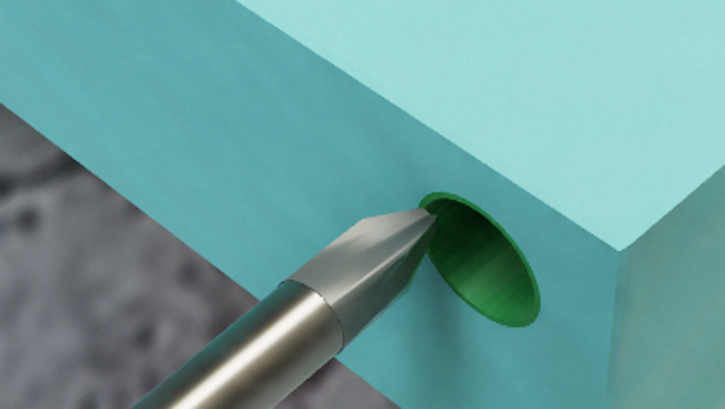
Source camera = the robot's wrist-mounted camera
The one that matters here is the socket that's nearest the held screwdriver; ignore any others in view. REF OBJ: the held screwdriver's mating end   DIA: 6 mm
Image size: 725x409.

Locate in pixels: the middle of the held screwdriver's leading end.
[429, 218]
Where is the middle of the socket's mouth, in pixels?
[477, 260]
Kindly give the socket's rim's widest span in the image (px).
150
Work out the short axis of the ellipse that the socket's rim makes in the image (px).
71
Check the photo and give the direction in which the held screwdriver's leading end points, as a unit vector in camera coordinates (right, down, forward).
[0.73, -0.59, 0.35]
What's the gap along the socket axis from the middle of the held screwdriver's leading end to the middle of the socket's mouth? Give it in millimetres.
0.6 mm
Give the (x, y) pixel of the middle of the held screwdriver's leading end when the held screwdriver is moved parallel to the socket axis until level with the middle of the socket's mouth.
[436, 212]
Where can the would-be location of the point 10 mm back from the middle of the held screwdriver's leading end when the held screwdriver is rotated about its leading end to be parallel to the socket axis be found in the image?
[322, 306]
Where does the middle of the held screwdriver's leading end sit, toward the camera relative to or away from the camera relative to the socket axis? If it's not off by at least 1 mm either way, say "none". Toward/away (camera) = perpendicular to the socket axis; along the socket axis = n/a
none
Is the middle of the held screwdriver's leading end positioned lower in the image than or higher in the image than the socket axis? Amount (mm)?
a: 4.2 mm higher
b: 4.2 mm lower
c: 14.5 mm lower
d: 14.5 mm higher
a
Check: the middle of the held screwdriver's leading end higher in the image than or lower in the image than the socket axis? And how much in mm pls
4.2 mm higher
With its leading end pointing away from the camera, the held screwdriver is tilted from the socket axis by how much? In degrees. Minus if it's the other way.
+7
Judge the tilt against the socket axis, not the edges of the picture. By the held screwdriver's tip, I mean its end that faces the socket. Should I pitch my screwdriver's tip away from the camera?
No.
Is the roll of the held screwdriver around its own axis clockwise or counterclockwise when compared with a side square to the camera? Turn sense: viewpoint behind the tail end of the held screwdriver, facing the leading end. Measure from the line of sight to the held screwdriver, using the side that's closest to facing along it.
Counterclockwise
